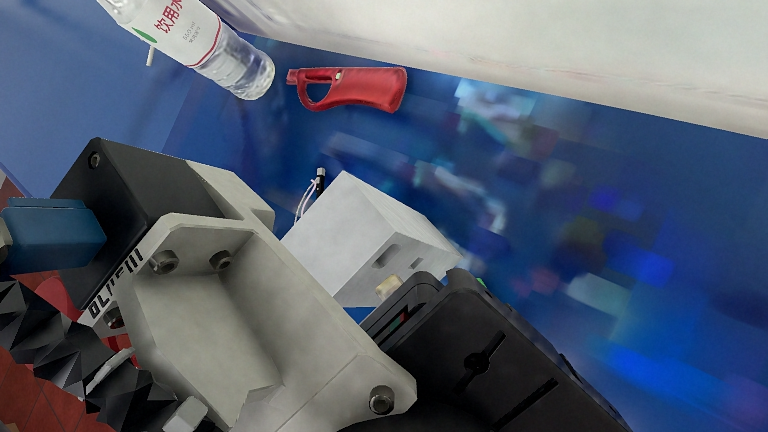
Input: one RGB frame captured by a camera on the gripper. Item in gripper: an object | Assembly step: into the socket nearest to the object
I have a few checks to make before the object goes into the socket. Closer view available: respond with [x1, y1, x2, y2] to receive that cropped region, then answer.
[320, 210, 430, 320]
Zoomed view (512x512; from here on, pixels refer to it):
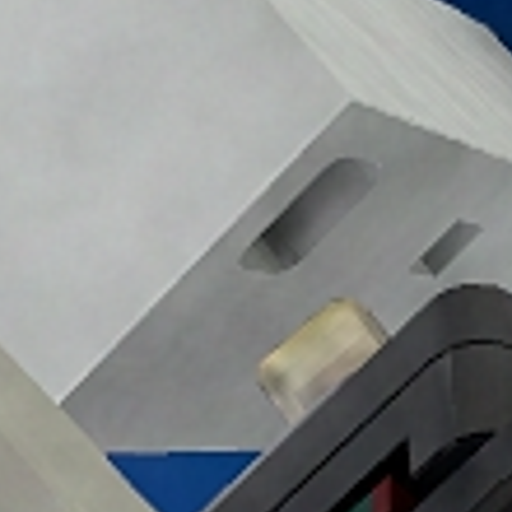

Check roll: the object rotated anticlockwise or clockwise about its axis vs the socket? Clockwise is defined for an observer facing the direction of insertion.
clockwise

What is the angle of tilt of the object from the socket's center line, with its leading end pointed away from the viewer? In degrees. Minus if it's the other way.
-0.7

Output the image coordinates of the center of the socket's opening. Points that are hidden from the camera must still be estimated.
(311, 216)

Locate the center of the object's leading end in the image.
(305, 334)

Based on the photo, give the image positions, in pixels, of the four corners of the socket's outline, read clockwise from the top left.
(339, 152), (391, 168), (286, 276), (228, 266)

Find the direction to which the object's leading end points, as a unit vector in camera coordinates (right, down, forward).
[-0.57, -0.69, 0.45]

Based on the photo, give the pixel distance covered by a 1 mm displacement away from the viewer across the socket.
3.3

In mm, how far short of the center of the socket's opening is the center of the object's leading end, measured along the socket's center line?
11.3 mm

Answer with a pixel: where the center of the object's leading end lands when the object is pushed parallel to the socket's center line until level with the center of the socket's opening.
(248, 261)

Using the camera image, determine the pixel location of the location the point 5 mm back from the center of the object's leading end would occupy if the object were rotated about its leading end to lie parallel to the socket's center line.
(330, 367)
